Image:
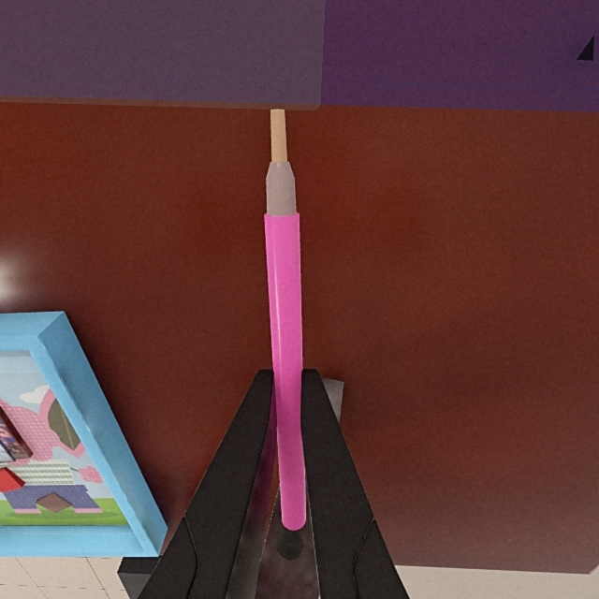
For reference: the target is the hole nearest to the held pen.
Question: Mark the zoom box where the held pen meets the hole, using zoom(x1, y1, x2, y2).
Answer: zoom(220, 390, 400, 570)
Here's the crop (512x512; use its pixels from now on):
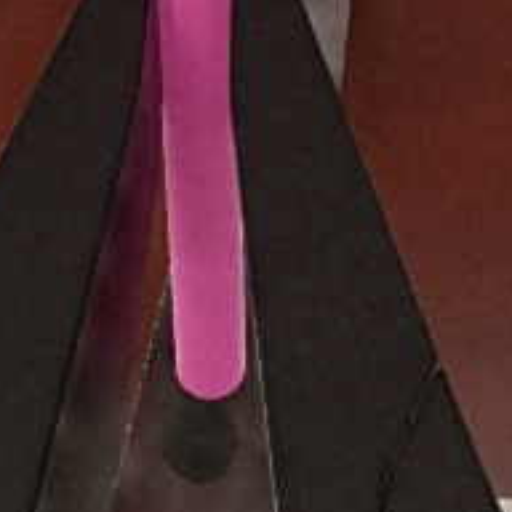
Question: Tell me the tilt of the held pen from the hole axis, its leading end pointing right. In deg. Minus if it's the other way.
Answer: 11
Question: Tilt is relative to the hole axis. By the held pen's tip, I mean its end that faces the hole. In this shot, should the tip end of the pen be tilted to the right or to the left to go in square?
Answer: It should be tilted to the left.
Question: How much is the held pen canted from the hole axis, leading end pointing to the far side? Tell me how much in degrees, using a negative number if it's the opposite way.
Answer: -7
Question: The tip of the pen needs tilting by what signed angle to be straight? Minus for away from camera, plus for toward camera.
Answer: -7°
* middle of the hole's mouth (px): (199, 438)
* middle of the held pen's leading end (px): (210, 365)
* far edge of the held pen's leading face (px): (219, 334)
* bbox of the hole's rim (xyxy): [160, 397, 237, 482]
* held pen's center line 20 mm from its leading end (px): (205, 220)
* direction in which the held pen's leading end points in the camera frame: [0.02, 0.93, 0.37]
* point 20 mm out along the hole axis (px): (224, 337)
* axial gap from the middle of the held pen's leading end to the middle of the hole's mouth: 9.5 mm
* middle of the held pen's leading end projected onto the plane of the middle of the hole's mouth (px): (199, 411)
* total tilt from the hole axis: 13 degrees
